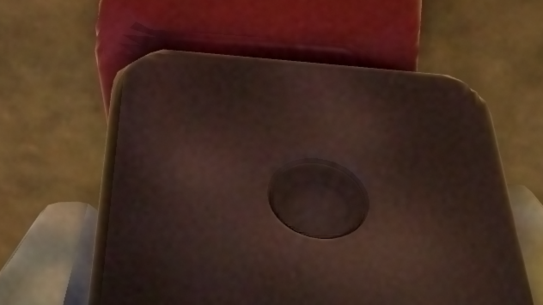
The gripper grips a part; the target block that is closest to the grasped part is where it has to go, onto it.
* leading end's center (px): [280, 173]
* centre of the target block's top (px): [254, 151]
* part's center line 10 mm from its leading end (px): [283, 251]
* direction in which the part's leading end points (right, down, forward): [-0.05, -0.65, 0.76]
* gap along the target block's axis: 3 mm
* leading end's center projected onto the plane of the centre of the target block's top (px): [284, 151]
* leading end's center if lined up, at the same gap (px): [250, 172]
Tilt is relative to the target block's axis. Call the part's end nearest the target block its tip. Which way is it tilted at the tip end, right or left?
left
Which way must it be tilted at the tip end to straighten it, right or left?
right
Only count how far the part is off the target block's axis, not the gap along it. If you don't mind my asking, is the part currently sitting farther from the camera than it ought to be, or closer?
closer
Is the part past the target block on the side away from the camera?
No
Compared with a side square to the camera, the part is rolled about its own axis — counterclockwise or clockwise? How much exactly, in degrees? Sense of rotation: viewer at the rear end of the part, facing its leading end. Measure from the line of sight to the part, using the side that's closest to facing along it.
clockwise, 10°
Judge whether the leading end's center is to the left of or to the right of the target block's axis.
right
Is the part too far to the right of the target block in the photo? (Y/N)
Y
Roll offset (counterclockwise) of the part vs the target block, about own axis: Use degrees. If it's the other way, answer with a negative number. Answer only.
-10
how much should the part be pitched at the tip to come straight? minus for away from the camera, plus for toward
+2°
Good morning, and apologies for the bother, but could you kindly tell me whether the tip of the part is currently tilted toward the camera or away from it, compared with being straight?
Away
